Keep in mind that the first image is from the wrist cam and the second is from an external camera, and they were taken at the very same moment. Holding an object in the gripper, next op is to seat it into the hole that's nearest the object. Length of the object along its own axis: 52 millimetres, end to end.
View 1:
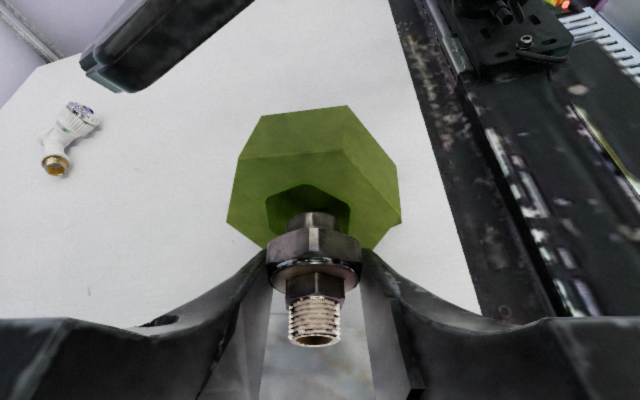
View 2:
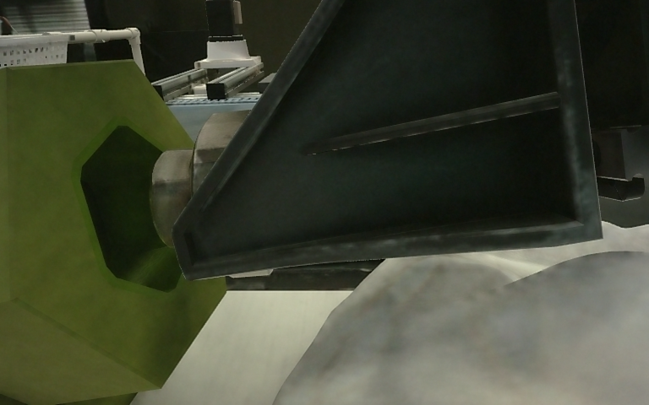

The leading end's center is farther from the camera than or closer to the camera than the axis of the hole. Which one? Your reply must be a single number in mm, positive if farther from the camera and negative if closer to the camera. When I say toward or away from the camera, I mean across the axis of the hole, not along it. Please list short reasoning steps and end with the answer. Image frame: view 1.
View 1: leading end at (314, 226), hole at (307, 219)
View 2: leading end at (170, 201), hole at (147, 209)
Let g be the gap along the axis, d the offset away from view 1's camera, and s the offset to the right in view 1
s ≈ 3.7 mm
In view 1 it looks 2.7 mm out along the axis: 0.73 g + 0.68 d - 0.01 s = 2.7
In view 2 it looks -0.5 mm across the axis (down is positive): 0.99 d + 0.13 s = -0.5
Solving: g = 4.7 mm, d = -1.0 mm
Answer: -1.0
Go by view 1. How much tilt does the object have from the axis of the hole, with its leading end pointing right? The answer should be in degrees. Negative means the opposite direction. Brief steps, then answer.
Leading end at (314, 226)
50 mm back along its center line: (314, 336)
If it were straight, that would be at (295, 328)
The difference has a component of 21.0 px right
At about 2.69 px/mm, that's 21.0 / 2.69 = 7.8 mm
Its tail end leans asin(7.8 / 50) = 9° that way, so its leading end points left
Answer: -9
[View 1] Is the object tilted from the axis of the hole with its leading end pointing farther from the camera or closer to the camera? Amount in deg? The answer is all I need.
8 degrees closer
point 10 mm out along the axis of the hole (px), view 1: (304, 234)
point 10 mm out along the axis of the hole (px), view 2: (180, 201)
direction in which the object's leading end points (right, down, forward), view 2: [-0.99, 0.09, 0.08]
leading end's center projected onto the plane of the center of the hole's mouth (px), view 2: (155, 205)
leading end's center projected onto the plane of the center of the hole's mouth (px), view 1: (315, 219)
